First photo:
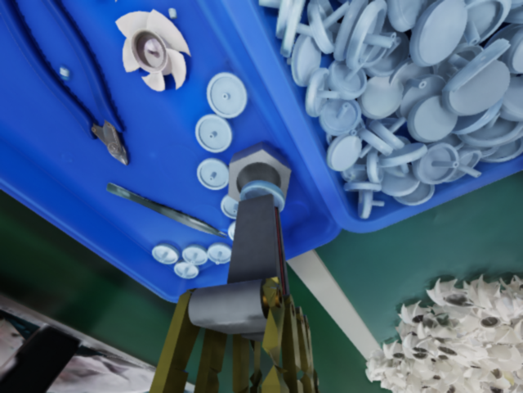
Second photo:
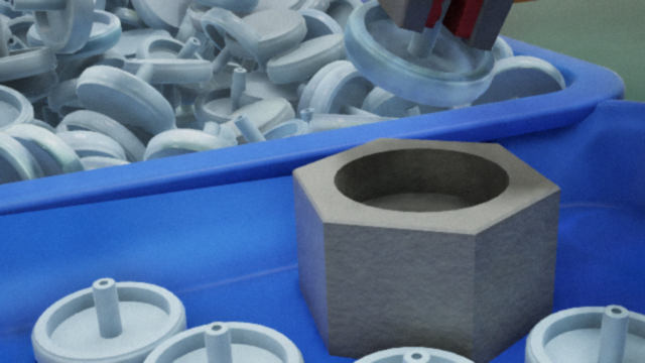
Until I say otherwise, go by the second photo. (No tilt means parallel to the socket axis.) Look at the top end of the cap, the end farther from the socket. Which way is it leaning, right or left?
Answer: Right
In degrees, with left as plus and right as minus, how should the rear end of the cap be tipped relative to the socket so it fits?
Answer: +19.2°
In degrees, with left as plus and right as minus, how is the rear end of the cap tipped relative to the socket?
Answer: -19.2°
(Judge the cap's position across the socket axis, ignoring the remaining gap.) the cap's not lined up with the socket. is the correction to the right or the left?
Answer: to the right
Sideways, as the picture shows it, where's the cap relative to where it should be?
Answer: Too far left
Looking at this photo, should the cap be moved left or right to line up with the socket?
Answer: It should be moved right.
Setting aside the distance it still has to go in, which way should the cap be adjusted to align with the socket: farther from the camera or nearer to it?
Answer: Nearer
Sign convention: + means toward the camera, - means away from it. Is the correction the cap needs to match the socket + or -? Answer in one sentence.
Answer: The correction is +.
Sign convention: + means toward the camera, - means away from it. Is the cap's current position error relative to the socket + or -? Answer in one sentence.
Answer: The error is -.
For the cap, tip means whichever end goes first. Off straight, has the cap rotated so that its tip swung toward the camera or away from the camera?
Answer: Away from the camera
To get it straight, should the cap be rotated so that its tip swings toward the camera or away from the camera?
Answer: Toward the camera
